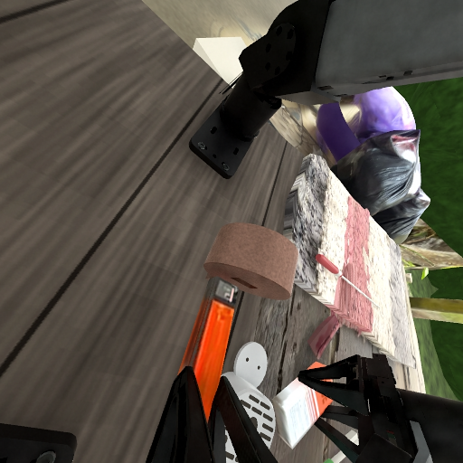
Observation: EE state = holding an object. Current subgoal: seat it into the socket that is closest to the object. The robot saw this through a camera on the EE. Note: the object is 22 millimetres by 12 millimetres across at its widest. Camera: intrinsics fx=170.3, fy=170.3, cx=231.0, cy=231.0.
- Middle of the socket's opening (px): (244, 283)
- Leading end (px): (223, 283)
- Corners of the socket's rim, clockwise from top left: (229, 277), (238, 277), (259, 288), (249, 288)
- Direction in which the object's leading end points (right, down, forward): [0.22, -0.75, 0.63]
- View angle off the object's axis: 68°
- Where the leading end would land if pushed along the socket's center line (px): (226, 275)
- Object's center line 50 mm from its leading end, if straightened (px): (197, 354)

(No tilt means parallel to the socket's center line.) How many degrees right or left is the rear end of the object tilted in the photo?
6° right.

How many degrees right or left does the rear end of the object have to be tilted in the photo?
6° left.

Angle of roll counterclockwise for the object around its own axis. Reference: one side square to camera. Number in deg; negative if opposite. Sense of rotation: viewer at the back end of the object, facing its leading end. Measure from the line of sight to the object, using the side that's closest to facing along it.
-31

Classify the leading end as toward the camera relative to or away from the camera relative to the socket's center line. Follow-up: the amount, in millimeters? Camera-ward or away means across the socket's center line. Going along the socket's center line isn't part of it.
Unclear from this view: probably between 14.0 mm toward and 2.0 mm away. I'd look again from closer, or from another side.

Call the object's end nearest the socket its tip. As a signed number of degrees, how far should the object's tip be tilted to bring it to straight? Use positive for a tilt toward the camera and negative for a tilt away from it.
+12°

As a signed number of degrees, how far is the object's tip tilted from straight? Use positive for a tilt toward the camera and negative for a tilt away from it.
-12°

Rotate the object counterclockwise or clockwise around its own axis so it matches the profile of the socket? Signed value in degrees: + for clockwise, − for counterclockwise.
-1
